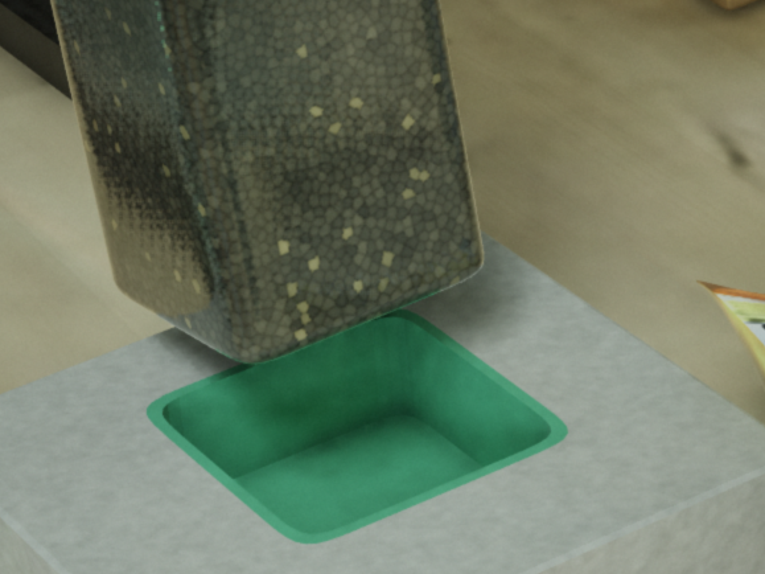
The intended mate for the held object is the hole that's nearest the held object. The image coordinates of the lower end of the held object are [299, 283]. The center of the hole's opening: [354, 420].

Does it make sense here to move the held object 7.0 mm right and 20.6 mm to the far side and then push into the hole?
No. That move goes the wrong way. Swing the held object's top 5° right and 6° to the near side, pivoting on its bottom. Shift the held object 7.0 mm right and 20.6 mm to the near side. Then guide it straight in.
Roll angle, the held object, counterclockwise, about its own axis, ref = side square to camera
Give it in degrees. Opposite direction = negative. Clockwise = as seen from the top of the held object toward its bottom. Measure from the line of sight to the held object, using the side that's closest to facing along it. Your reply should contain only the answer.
26
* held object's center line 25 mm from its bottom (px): [273, 154]
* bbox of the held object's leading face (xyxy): [109, 199, 496, 376]
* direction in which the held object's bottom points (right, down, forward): [0.17, 0.89, 0.43]
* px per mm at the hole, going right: 5.7
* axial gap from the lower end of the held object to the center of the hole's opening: 16.8 mm
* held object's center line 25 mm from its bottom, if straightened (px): [285, 159]
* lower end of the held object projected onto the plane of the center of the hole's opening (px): [308, 363]
